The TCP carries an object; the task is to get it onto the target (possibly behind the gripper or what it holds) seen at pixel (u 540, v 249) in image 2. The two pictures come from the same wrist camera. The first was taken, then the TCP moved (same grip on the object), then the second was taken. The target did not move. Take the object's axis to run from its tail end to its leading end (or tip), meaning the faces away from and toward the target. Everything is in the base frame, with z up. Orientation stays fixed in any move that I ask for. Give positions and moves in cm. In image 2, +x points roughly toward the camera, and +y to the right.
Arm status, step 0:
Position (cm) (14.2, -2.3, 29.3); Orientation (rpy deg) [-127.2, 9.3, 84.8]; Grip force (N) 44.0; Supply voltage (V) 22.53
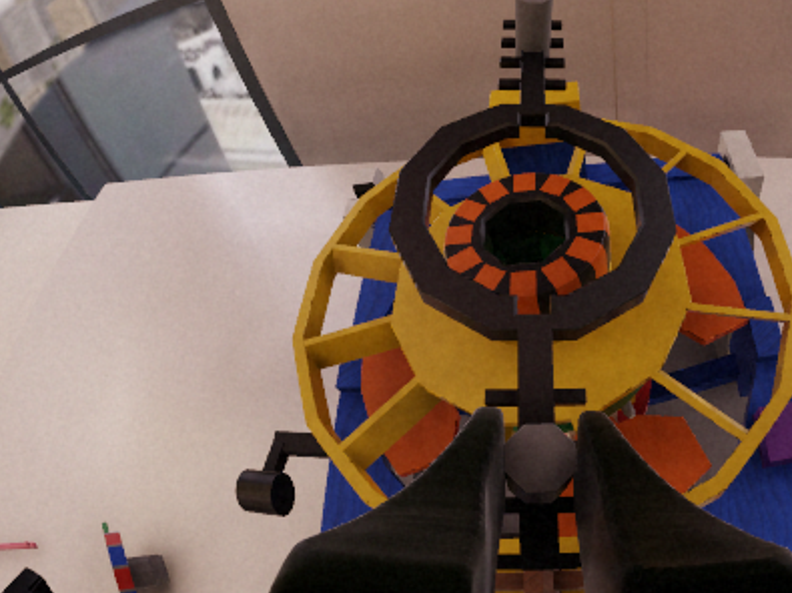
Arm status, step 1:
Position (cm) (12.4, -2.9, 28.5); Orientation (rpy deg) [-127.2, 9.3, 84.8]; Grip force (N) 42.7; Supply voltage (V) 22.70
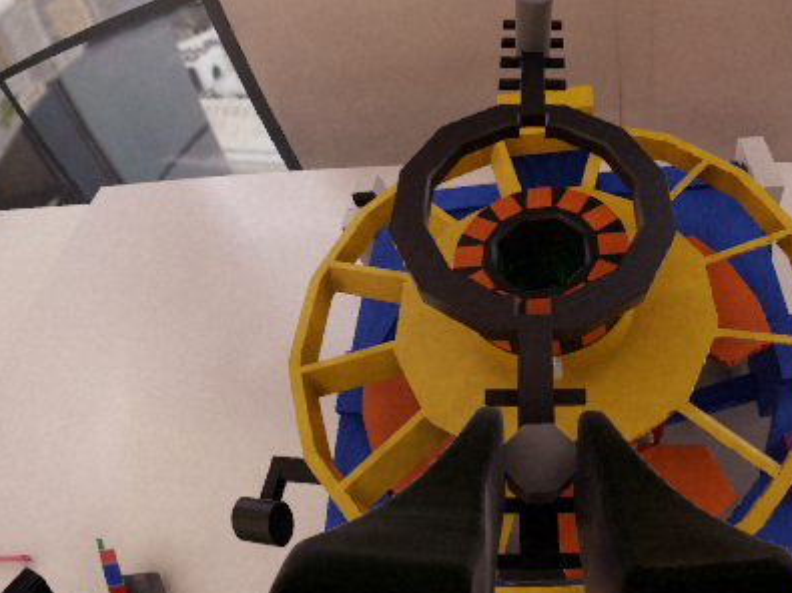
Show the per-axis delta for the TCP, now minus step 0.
(-1.8, -0.6, -0.8)
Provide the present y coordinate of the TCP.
-2.9
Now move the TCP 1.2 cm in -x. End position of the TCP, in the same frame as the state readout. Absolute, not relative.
(11.2, -2.9, 28.5)
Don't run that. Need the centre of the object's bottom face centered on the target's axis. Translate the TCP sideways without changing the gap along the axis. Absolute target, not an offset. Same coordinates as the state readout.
(12.4, -2.9, 28.5)
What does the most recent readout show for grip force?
42.7 N
